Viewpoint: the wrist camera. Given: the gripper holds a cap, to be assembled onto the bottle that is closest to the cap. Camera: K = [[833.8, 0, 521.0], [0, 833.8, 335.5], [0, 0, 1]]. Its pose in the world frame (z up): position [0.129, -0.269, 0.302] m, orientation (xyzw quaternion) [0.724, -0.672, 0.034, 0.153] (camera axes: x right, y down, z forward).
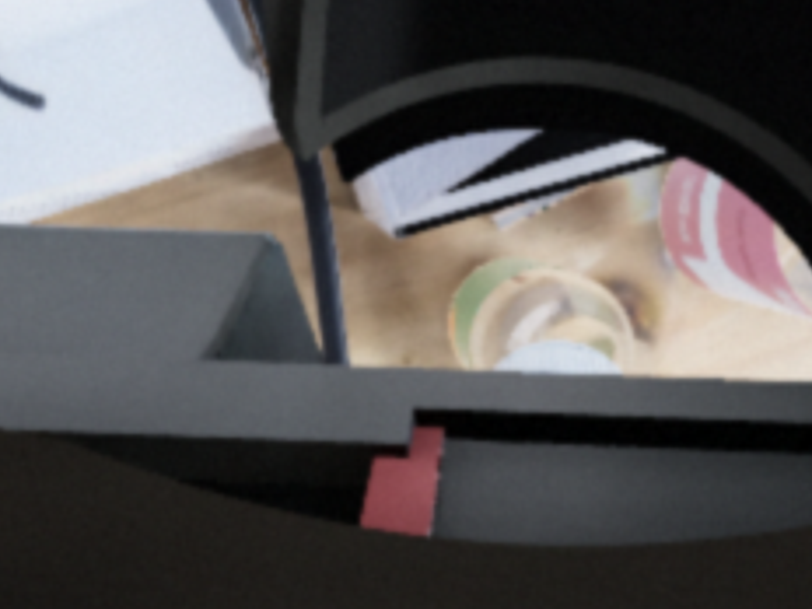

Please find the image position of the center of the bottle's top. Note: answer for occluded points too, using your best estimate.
(607, 383)
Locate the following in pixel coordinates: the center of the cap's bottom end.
(555, 420)
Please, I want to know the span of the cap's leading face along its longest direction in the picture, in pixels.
165
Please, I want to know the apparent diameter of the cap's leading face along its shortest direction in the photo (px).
156
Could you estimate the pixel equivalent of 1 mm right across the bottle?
4.0
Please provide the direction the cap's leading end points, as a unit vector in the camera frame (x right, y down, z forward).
[0.02, -0.21, 0.98]
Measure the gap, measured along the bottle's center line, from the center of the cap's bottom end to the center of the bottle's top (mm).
30
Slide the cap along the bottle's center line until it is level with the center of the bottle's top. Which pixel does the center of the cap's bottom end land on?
(516, 384)
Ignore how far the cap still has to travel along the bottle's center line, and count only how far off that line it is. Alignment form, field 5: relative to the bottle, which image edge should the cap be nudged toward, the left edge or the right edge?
Right edge
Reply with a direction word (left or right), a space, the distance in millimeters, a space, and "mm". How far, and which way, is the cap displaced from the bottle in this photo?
left 22 mm
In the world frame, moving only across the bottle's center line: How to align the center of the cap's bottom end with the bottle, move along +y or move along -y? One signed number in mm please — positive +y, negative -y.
-22
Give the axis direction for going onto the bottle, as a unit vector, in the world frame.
[0.00, 0.00, -1.00]
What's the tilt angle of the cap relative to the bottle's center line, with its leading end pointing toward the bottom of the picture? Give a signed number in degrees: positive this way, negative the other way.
-2
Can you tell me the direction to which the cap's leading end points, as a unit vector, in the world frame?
[0.05, -0.27, -0.96]
